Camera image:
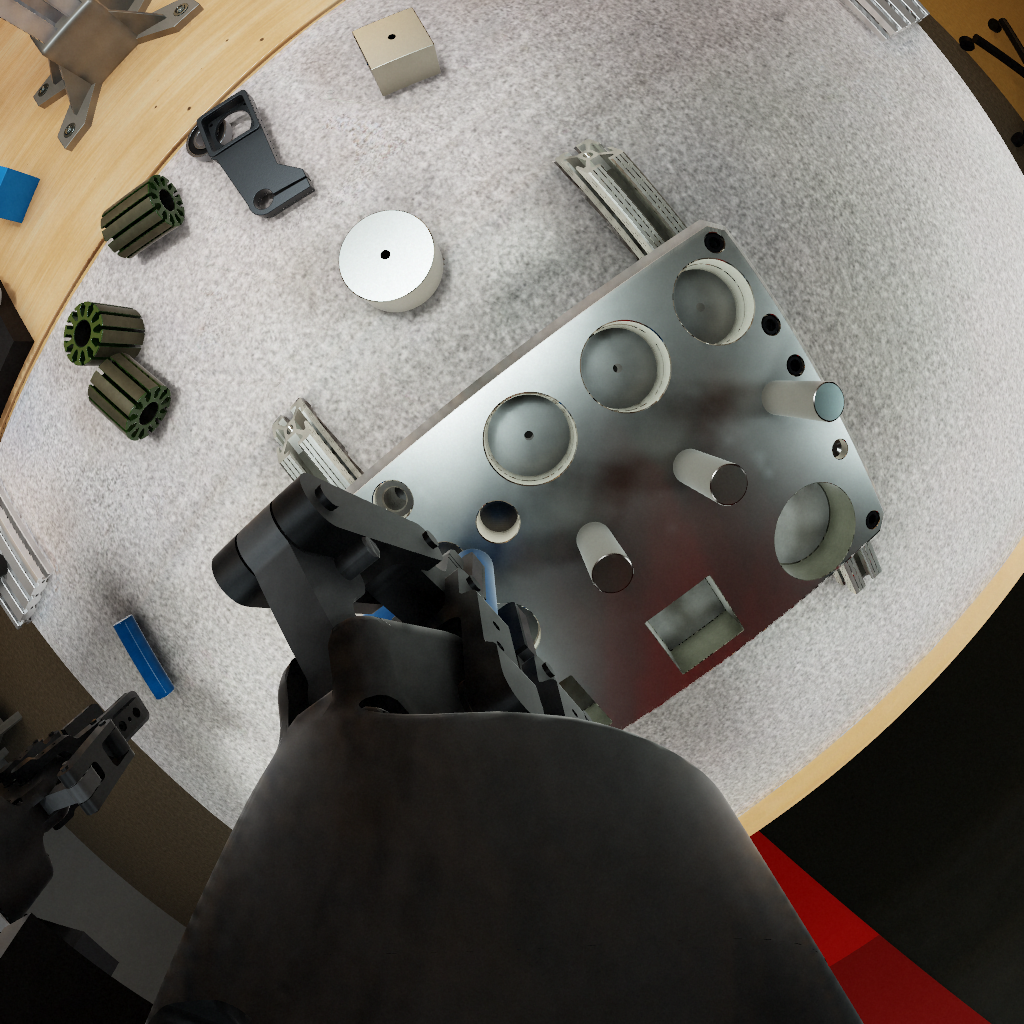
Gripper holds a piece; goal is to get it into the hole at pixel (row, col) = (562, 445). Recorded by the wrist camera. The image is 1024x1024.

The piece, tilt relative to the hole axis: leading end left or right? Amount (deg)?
left, 3 degrees
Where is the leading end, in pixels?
(472, 567)
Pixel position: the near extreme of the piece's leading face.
(478, 548)
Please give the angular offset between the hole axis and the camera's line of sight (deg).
20 degrees
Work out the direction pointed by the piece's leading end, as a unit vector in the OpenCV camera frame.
[-0.06, -0.22, 0.97]
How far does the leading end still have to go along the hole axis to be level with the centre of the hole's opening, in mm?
1 mm
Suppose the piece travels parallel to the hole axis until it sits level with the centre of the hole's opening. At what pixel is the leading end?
(473, 566)
